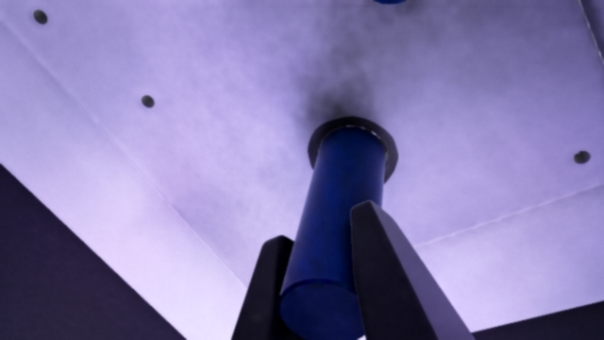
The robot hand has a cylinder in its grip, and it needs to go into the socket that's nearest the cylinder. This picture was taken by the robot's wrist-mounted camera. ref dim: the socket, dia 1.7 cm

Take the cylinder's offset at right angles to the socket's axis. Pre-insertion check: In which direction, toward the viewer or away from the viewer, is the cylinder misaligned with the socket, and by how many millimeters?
Toward the viewer, 0.7 mm
